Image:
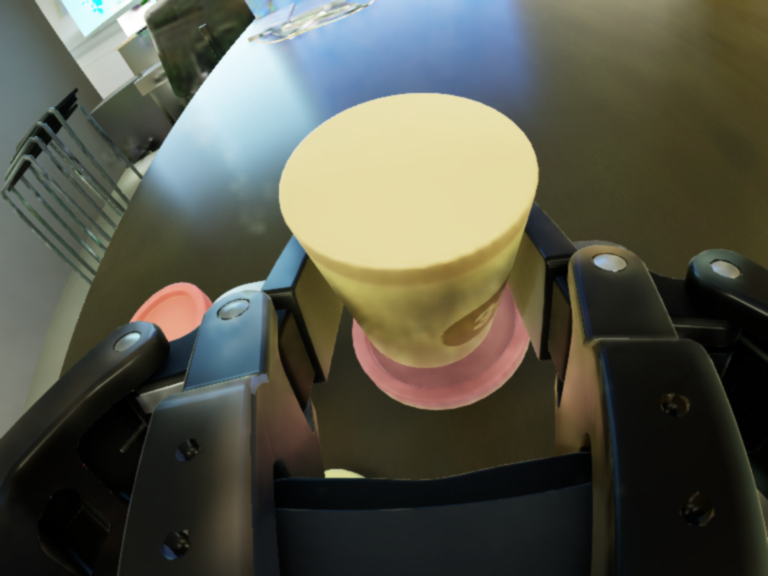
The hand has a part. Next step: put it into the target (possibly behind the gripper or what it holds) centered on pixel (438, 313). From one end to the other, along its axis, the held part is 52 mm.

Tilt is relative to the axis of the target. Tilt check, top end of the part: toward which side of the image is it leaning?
Right

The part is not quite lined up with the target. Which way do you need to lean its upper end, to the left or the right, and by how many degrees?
To the left, 6.8°

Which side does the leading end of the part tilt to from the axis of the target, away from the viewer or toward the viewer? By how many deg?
away, 6.1 degrees

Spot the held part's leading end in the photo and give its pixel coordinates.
(427, 305)

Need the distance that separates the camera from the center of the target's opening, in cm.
11.5 cm

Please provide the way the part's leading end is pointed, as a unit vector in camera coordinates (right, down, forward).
[0.17, 0.52, 0.84]

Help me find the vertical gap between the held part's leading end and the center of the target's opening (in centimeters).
0.58 cm

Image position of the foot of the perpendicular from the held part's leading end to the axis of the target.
(434, 302)

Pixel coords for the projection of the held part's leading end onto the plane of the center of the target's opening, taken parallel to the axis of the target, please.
(431, 315)

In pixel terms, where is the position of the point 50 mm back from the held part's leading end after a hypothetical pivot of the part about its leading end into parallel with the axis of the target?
(367, 163)
